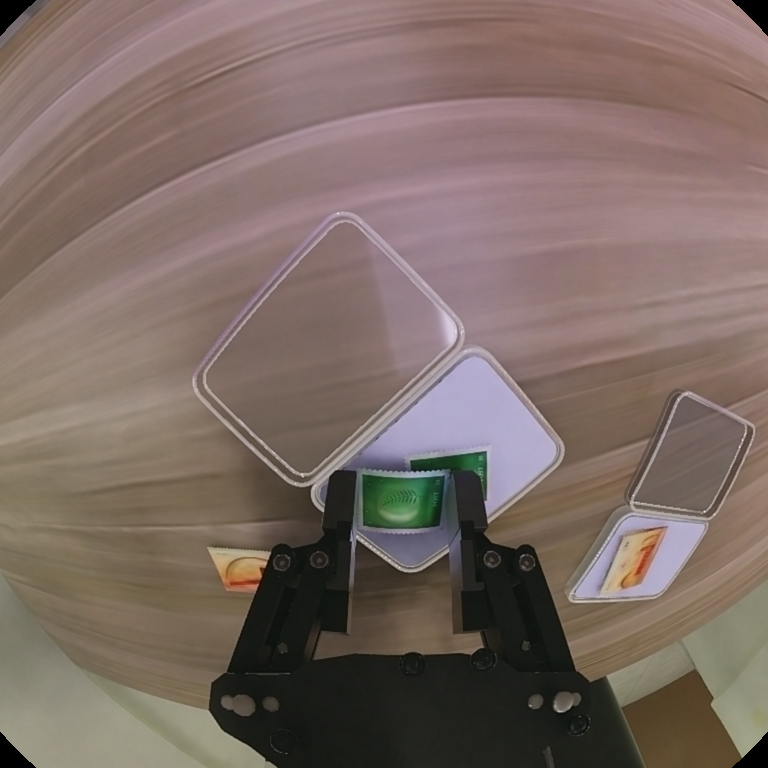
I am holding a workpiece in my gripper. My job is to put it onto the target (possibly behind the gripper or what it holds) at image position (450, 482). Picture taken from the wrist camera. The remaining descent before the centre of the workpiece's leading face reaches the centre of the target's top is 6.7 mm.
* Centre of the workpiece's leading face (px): (402, 500)
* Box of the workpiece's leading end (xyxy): [356, 467, 450, 529]
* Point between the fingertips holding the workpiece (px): (403, 483)
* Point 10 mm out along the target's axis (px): (454, 497)
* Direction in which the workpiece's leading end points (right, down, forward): [0.02, -0.26, 0.97]
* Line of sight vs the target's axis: 32°
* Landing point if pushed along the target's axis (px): (402, 490)
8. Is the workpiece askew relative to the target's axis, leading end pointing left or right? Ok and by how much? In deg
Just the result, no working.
0°
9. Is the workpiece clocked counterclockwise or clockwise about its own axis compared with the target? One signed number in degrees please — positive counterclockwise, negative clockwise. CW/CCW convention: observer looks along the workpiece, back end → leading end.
-8
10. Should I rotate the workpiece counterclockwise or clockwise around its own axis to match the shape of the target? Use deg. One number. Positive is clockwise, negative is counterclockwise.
-8
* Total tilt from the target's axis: 0°
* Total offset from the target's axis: 17 mm
